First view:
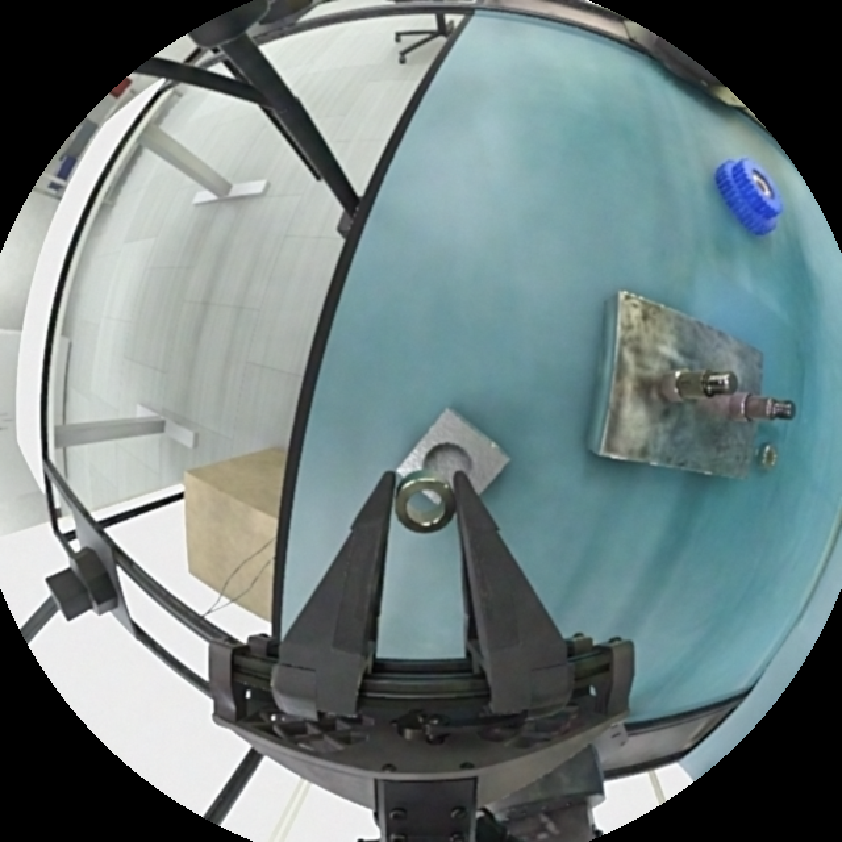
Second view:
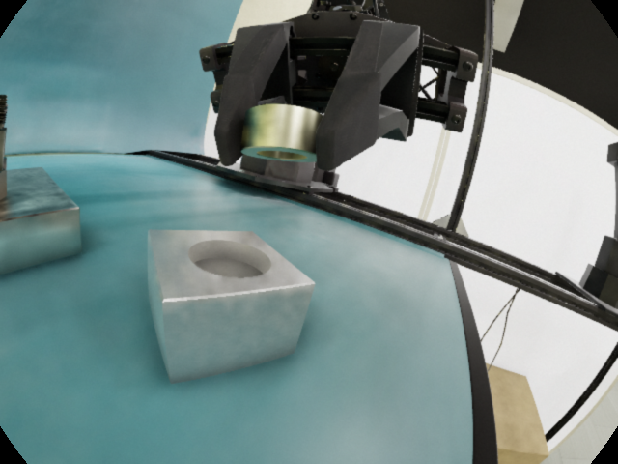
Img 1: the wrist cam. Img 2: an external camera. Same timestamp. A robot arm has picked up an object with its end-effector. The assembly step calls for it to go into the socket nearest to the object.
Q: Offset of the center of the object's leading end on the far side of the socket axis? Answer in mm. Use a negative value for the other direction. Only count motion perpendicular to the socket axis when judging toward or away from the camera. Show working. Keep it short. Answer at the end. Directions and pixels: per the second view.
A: The second view: leading end at (281, 155), socket at (230, 256)
The first view: leading end at (424, 495), socket at (447, 467)
Let g be the gap along the axis, d the offset away from the second view's camera, and s the offset to the right in the second view
s ≈ 9.6 mm
In the second view it looks 31.4 mm out along the axis: 0.91 g + 0.41 d - 0.03 s = 31.4
In the first view it looks 14.4 mm out along the axis: 0.23 g + 0.8 d + 0.56 s = 14.4
Solving: g = 34.2 mm, d = 1.5 mm
So: 1.5
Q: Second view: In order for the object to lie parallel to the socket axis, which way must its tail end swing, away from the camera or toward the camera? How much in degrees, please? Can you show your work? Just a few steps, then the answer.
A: If it were straight, the object would be seen about 90° from end-on
It's seen about 99° from end-on
Its tail end leans 99 - 90 = 9° away from the camera, so its leading end points toward the camera
So: 9° toward
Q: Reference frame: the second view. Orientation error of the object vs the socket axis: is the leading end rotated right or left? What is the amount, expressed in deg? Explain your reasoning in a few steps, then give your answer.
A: Leading end at (281, 155)
10 mm back along its center line: (285, 123)
If it were straight, that would be at (290, 123)
The difference has a component of 3.8 px left
At about 3.32 px/mm, that's 3.8 / 3.32 = 1.1 mm
Its tail end leans asin(1.1 / 10) = 6° that way, so its leading end points right
So: 6° right
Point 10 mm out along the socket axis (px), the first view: (446, 471)
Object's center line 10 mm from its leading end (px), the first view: (425, 505)
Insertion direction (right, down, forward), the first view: [0.13, -0.07, 0.99]
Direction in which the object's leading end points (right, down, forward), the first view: [-0.03, -0.17, 0.98]
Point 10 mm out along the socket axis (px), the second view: (234, 227)
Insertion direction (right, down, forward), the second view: [-0.24, 0.93, 0.27]
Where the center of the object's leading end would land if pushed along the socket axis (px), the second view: (259, 259)
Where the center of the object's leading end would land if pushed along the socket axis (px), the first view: (431, 476)
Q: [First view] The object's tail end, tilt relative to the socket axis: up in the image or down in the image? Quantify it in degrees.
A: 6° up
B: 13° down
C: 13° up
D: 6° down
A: D
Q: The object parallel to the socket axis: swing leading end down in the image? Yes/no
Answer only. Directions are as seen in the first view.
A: Yes
